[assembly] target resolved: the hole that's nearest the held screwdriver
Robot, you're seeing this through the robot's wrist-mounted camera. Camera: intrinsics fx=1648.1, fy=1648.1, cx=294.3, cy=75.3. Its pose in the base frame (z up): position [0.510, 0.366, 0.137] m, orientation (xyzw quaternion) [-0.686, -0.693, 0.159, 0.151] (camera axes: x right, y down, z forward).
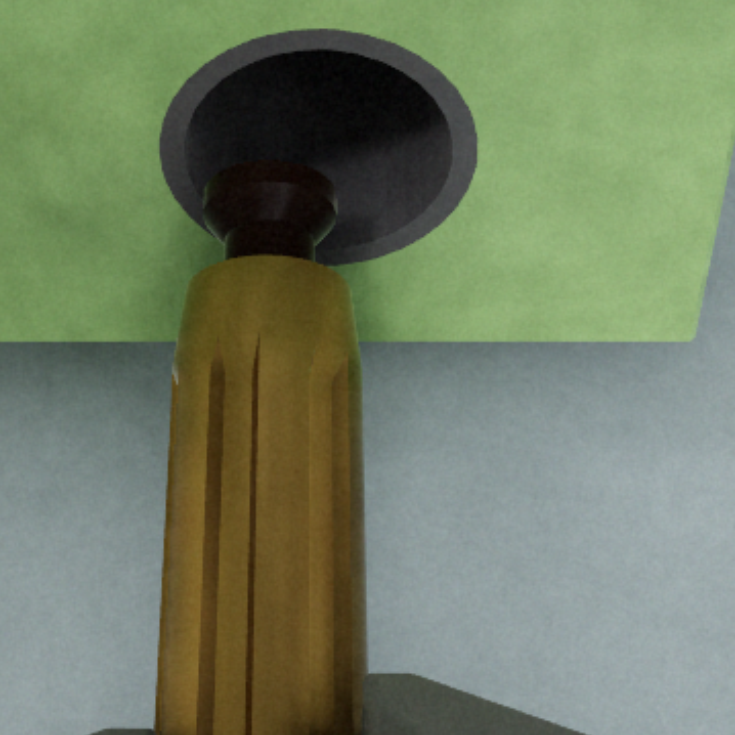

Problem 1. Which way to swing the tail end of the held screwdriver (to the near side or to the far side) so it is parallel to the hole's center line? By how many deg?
near side, 15°
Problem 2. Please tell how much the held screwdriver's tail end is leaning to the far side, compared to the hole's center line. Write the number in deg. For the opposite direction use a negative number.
15
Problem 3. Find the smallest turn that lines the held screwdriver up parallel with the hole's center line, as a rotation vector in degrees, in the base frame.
[0, -15, 0]
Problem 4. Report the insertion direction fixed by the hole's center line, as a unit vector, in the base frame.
[-0.90, 0.00, -0.43]
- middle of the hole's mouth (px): [318, 154]
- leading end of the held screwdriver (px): [270, 191]
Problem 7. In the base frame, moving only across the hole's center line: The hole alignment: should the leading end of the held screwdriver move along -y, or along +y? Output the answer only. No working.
+y
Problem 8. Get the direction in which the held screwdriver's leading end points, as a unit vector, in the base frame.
[-0.99, -0.01, -0.17]
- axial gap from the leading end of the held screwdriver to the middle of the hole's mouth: 1 mm
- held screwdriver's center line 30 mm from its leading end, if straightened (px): [253, 640]
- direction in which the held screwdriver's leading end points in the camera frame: [0.01, -0.82, 0.58]
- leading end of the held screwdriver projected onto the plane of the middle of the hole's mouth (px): [270, 176]
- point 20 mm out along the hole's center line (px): [316, 420]
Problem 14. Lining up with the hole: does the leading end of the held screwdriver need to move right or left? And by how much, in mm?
right, 3 mm
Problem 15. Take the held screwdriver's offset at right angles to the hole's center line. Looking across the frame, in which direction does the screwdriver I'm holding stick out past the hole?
To the left.
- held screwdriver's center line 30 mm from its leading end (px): [261, 710]
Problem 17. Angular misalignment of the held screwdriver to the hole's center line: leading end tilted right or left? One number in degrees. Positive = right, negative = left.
-1
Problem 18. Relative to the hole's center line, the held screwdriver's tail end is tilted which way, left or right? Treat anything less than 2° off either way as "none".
none
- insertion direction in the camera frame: [0.01, -0.63, 0.77]
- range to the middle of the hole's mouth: 9.9 cm
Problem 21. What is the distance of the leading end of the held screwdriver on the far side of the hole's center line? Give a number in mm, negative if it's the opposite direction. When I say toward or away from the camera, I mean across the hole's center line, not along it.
2
